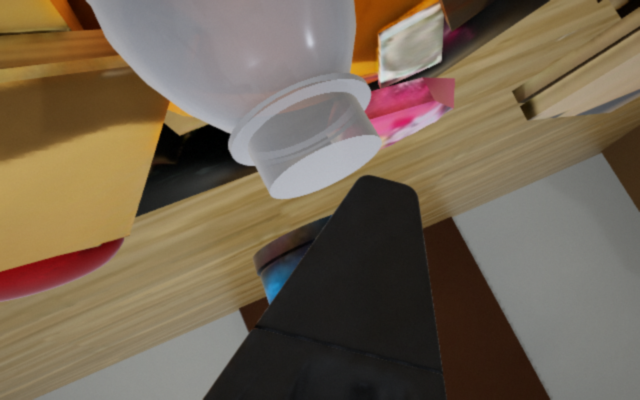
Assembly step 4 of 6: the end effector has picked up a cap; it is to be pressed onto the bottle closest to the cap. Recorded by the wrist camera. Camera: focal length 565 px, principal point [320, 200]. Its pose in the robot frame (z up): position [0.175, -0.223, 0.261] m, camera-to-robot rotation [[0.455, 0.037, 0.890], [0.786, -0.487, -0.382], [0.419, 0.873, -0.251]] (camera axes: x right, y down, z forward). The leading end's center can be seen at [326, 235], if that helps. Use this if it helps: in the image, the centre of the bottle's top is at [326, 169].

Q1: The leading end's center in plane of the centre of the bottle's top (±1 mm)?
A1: no
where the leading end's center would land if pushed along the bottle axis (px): [301, 183]
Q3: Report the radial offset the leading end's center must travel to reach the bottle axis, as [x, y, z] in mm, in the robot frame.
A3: [1.1, 6.0, 0.0]
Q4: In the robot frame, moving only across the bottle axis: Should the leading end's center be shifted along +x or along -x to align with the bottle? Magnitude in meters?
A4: +x, 0.0011 m
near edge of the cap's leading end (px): [316, 219]
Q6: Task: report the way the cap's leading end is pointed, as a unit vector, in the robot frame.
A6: [0.05, 0.07, -1.00]
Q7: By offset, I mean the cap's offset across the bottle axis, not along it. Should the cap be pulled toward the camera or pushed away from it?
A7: pulled
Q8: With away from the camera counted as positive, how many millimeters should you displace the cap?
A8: -1.3 mm
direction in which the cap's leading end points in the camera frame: [-0.33, -0.90, 0.27]
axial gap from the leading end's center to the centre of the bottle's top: 0.0125 m
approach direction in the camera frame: [-0.42, -0.87, 0.25]
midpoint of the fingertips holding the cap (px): [363, 209]
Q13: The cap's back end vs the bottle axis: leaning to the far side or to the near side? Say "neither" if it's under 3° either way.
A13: neither
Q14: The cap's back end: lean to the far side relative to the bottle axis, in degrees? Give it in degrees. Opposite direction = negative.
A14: -1
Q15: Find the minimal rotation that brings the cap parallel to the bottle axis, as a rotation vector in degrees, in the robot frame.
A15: [-4, 3, 0]
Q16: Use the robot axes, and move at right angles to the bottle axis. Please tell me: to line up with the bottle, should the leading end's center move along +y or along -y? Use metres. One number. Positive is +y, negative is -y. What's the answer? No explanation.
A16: +0.0060
